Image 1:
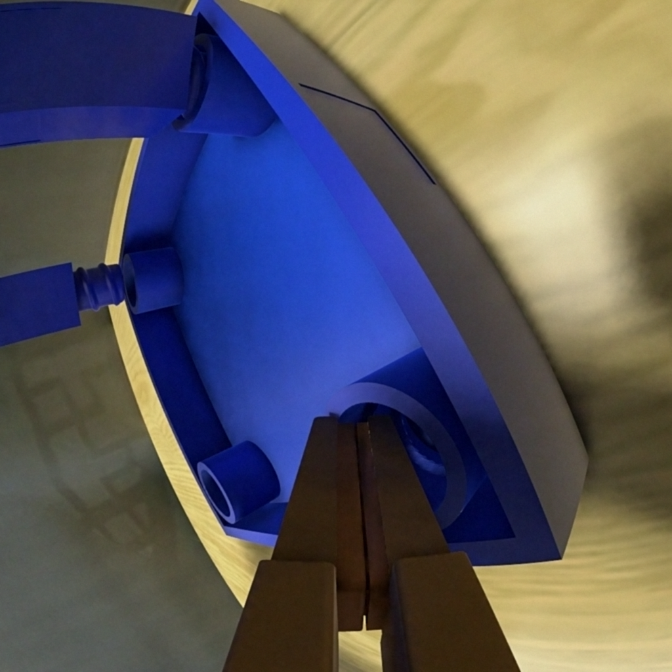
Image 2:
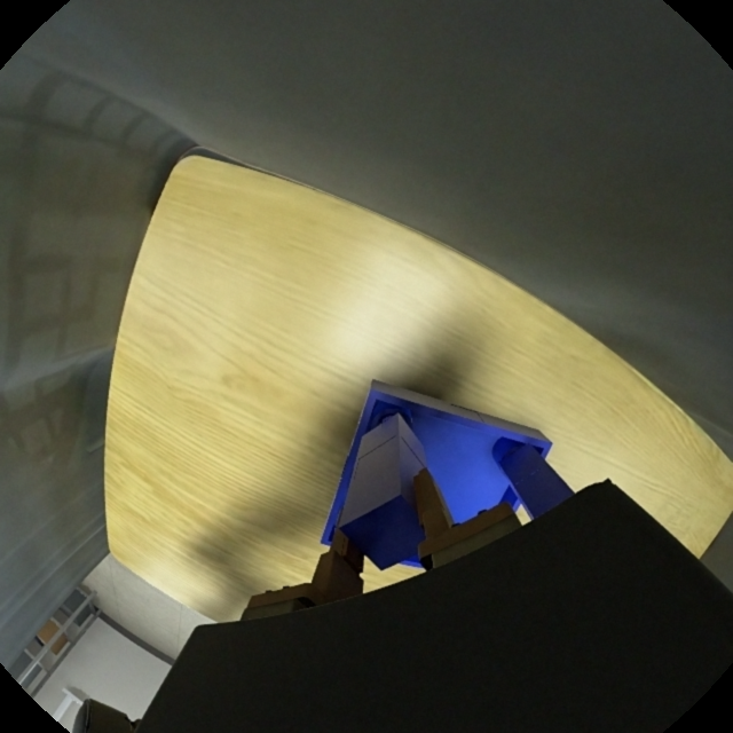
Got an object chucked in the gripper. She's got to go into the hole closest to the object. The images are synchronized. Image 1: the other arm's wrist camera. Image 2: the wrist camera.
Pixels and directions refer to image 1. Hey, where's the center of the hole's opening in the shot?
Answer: [129, 284]
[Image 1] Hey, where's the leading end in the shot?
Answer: [120, 282]
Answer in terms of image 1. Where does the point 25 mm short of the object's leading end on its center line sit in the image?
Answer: [75, 292]
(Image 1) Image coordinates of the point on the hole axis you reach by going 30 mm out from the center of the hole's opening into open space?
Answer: [75, 296]
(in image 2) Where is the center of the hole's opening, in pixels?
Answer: [391, 428]
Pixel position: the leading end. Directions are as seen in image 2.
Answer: [392, 428]
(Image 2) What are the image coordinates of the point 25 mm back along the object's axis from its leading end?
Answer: [392, 441]
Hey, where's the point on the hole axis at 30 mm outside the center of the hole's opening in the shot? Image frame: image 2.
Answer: [392, 445]
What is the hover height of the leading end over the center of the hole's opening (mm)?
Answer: 5
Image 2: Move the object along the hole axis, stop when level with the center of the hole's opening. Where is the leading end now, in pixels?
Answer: [392, 426]
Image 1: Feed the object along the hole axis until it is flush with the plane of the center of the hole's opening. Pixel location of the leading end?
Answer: [129, 281]
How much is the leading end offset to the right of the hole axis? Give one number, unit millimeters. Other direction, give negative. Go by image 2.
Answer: +1
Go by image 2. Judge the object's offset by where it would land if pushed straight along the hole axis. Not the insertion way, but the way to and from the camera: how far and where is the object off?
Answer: 2 mm too close to the camera
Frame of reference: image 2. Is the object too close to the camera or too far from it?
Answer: Too close
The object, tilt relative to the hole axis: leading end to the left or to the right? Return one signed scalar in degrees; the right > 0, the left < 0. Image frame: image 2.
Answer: +1
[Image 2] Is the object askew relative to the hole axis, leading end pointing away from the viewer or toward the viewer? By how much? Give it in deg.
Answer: 2° away
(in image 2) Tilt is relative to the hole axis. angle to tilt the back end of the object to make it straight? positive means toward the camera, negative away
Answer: -2°
